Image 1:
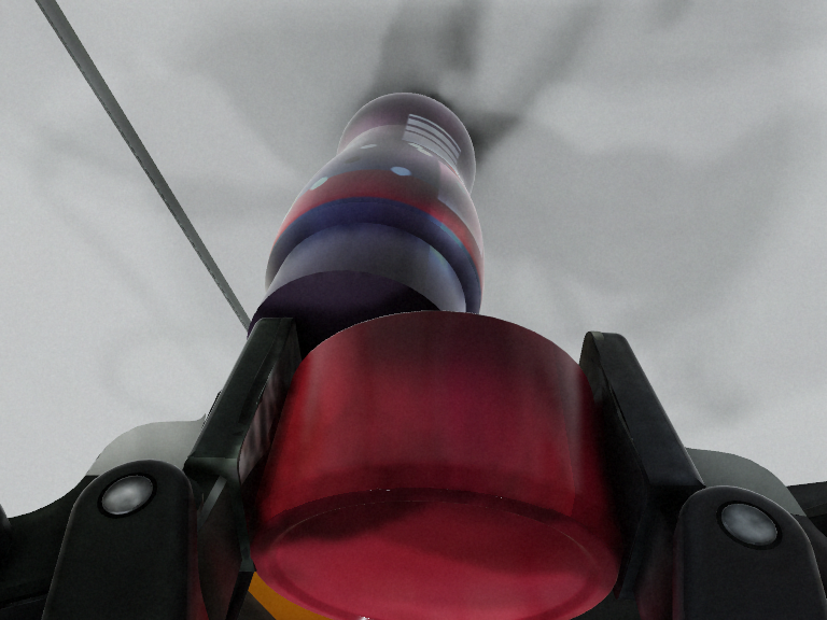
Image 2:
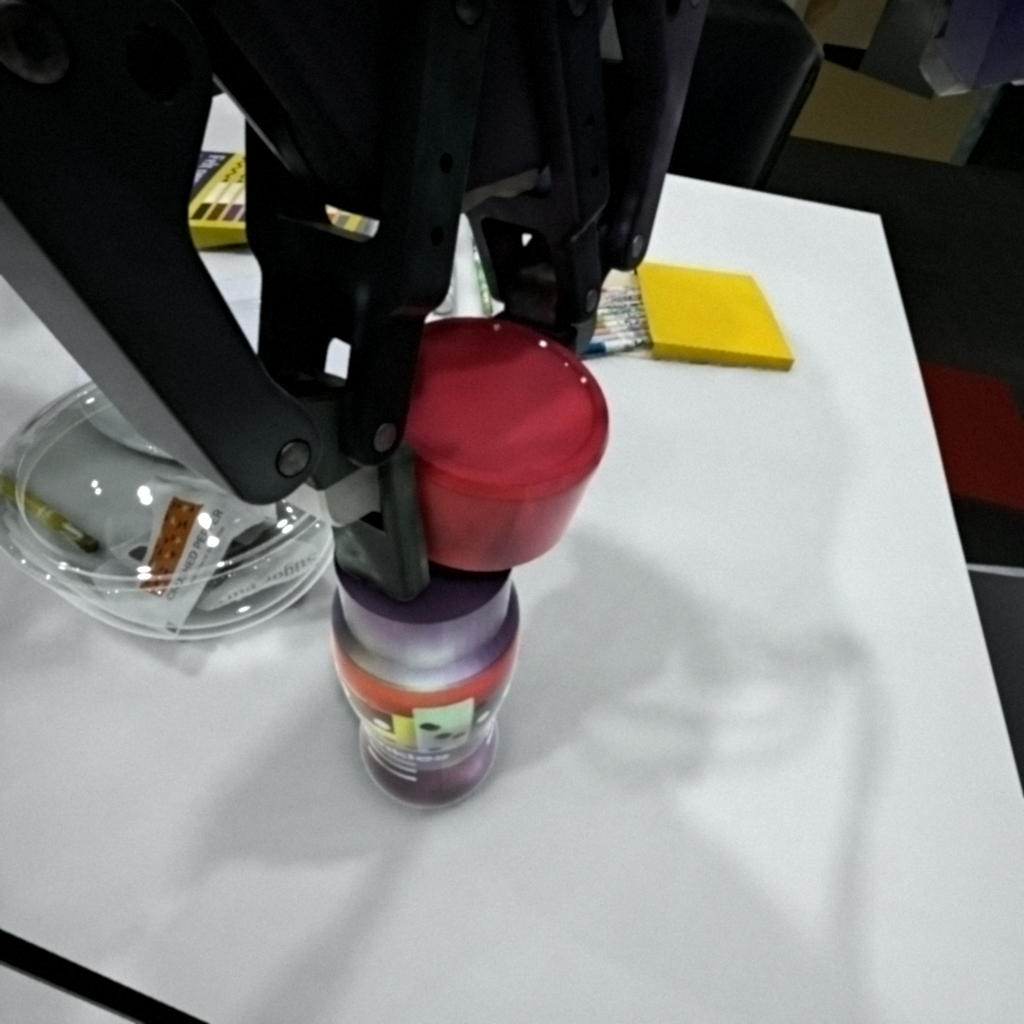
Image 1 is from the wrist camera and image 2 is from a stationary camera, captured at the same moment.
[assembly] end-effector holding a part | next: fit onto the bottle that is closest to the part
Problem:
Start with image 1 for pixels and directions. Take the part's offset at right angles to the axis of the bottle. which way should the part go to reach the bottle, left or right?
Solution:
left

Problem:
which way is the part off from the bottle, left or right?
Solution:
right

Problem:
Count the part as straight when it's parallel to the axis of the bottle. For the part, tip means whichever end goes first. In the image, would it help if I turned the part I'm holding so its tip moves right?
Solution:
Yes

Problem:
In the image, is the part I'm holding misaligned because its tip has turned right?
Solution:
No

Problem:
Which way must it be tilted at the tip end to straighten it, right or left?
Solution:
right

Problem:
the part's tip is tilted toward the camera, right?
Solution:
yes
